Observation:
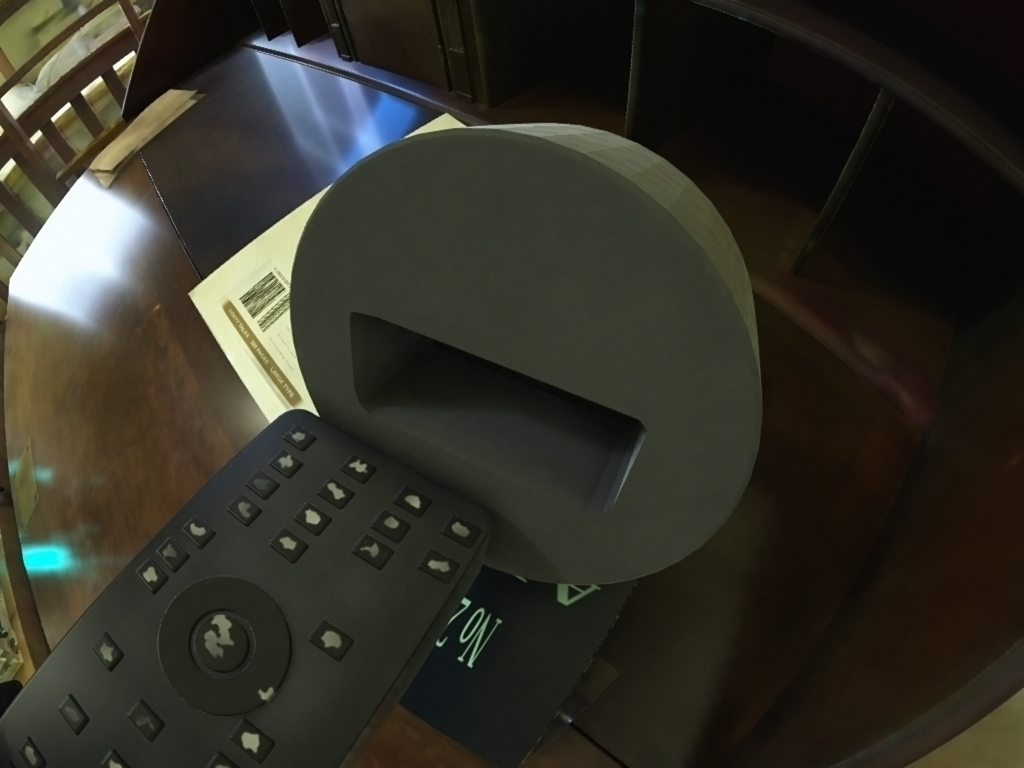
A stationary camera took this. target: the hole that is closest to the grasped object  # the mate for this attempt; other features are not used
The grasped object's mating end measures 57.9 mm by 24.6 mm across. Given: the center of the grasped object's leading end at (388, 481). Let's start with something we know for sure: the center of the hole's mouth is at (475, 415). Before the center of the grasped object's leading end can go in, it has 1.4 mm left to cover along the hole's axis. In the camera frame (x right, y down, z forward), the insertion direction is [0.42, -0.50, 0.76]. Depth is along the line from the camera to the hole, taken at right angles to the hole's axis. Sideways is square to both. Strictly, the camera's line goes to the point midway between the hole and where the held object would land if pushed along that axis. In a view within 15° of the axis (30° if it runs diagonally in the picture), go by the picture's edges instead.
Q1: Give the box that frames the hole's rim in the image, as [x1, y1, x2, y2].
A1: [349, 306, 650, 521]

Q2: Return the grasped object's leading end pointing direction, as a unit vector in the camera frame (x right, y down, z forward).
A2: [0.42, -0.56, 0.71]

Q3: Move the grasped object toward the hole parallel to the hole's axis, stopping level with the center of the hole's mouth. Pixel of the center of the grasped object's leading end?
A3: (391, 477)

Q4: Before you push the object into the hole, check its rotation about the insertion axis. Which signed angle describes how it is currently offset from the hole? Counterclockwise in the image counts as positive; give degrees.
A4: -2.8°

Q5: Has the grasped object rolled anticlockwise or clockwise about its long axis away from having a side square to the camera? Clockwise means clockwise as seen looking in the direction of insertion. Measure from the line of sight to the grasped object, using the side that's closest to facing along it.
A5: Anticlockwise

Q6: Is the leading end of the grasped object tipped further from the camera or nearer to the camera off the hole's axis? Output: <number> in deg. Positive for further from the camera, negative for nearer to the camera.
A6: -3.8

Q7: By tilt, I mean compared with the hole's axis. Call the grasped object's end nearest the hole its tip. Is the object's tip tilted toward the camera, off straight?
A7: Yes.

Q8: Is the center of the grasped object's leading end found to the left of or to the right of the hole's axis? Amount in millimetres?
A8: Left, 4 mm

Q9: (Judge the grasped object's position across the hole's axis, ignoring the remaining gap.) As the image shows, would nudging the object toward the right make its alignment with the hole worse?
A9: No

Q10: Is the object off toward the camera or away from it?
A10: away

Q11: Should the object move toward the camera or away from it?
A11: toward
